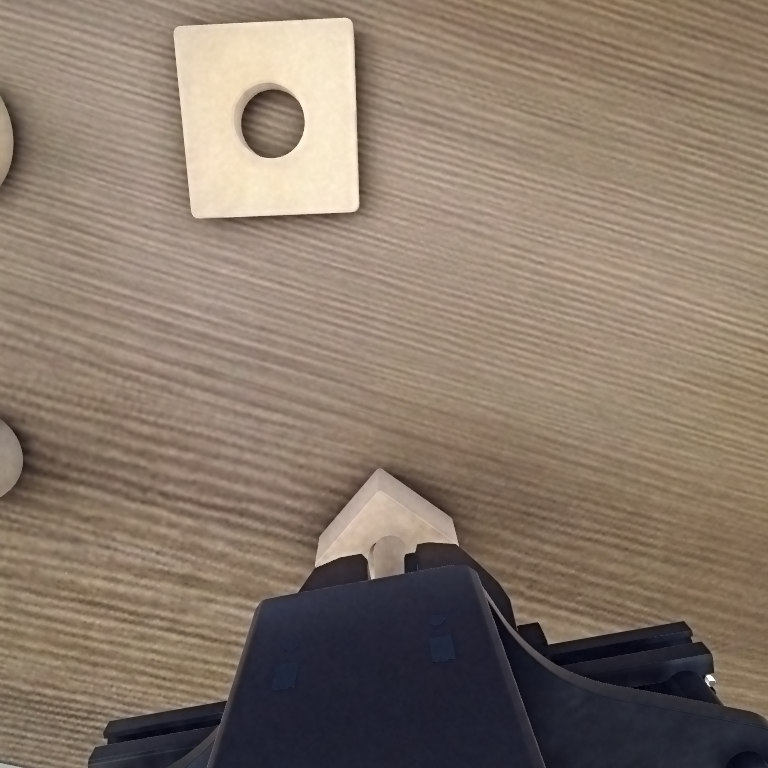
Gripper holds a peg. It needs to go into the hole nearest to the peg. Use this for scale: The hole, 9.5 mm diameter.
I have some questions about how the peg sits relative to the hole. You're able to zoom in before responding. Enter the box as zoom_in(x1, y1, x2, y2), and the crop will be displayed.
zoom_in(320, 450, 460, 590)
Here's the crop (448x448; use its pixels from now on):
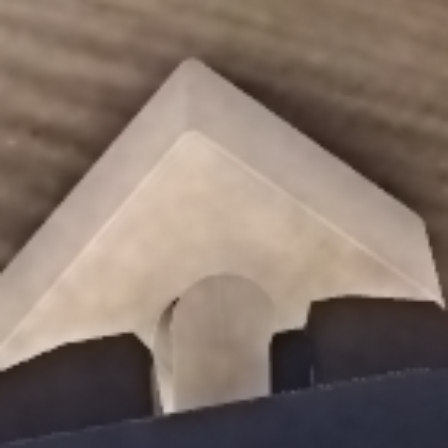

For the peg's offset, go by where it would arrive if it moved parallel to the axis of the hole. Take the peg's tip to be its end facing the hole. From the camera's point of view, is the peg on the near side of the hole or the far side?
The near side.

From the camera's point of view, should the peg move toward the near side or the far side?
Toward the far side.

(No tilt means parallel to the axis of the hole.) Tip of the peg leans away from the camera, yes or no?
Yes

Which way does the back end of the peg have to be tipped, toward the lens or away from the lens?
Away from the lens

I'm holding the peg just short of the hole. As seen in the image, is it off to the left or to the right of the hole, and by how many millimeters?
To the right, 1 mm
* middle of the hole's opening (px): (208, 341)
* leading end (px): (224, 319)
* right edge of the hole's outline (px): (264, 339)
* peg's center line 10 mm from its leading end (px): (229, 376)
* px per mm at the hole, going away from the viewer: 10.2
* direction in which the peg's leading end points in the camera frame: [-0.03, -0.20, 0.98]

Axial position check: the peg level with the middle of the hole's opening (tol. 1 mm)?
no
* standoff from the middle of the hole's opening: 9 mm
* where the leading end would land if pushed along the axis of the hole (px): (221, 268)
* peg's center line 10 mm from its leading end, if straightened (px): (227, 382)
